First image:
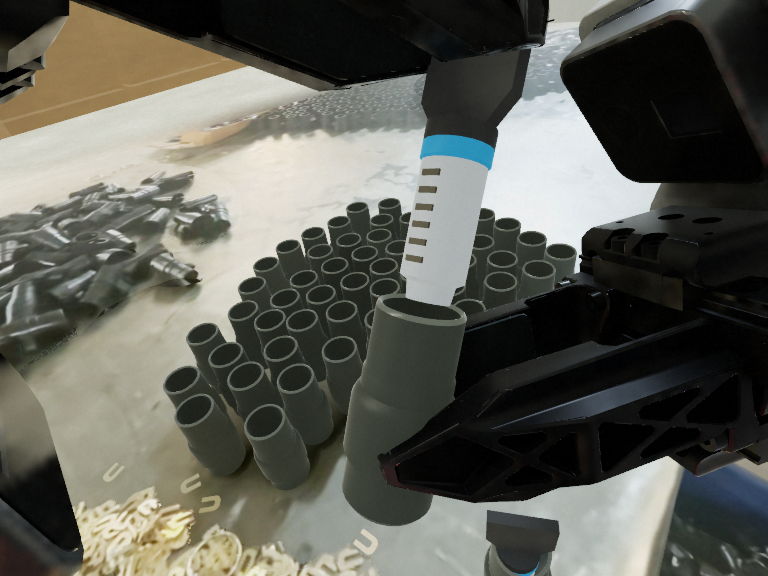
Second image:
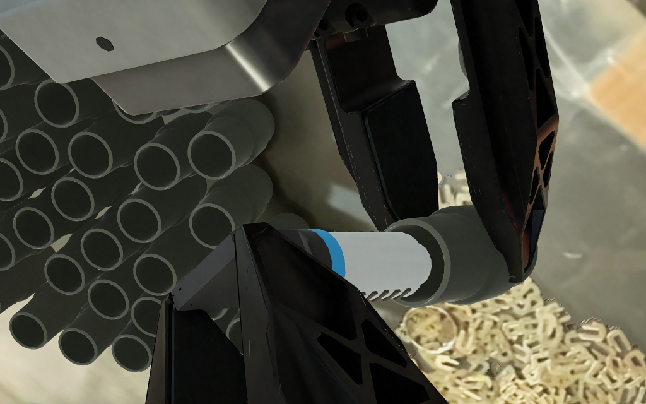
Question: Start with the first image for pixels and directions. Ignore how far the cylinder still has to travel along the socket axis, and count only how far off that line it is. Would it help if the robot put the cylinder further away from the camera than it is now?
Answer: Yes

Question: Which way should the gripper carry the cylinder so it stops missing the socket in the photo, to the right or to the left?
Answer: It should carry it to the left.

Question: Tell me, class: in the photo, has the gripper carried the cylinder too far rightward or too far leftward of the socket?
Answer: It has carried it too far rightward.

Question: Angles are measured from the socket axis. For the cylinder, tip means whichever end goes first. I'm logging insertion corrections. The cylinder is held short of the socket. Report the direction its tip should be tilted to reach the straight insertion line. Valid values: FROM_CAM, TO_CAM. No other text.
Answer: FROM_CAM

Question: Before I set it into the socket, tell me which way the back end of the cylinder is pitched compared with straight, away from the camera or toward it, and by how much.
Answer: Away from the camera by 8°
